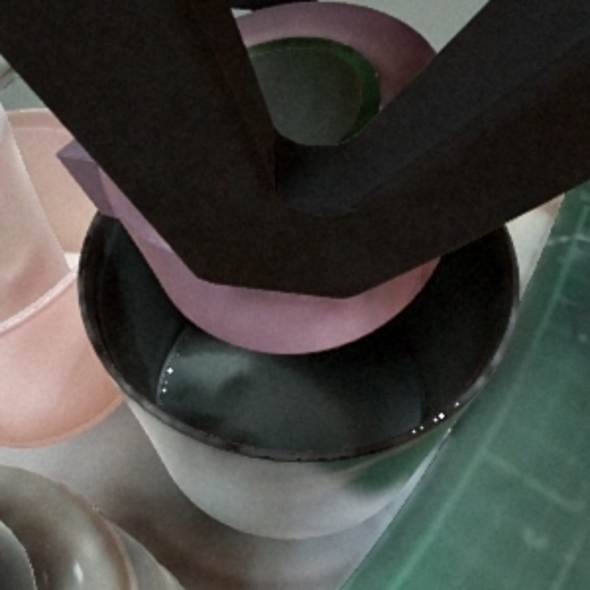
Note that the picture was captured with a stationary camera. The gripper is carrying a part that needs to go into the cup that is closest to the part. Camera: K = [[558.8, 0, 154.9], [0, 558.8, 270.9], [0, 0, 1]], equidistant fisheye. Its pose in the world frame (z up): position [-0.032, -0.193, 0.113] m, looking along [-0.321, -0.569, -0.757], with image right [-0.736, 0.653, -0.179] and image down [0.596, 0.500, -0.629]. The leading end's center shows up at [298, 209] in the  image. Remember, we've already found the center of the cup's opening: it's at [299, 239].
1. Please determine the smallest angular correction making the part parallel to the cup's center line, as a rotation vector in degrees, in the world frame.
[-6, -12, 0]
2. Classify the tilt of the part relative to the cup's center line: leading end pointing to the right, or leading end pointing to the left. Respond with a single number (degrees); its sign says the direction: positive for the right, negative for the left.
11.9
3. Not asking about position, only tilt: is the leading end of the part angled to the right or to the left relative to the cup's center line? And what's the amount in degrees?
11.9 degrees right
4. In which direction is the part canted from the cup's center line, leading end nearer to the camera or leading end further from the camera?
further
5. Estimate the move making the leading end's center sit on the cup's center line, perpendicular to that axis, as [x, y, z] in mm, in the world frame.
[-0.3, 0.1, 0.0]
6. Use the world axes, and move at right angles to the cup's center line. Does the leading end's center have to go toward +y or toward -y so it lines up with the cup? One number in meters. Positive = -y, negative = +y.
-0.0001
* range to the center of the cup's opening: 8.0 cm
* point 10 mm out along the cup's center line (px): [300, 187]
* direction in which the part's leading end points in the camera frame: [0.39, 0.54, 0.75]
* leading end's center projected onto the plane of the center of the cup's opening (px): [298, 240]
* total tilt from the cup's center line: 13.2 degrees
